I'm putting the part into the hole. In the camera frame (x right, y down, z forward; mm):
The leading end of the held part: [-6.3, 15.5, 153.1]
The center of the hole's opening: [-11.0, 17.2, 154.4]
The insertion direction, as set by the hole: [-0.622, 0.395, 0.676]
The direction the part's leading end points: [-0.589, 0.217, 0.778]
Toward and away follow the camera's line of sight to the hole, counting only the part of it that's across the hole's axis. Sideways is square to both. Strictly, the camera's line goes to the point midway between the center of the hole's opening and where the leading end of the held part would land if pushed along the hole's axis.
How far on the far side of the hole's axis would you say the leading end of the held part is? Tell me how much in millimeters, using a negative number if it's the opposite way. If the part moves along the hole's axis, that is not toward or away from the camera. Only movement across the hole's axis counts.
2.5

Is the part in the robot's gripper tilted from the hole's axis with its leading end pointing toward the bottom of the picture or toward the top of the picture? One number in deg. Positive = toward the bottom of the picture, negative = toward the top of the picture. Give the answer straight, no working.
-8.4

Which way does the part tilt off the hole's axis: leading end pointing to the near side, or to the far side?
far side
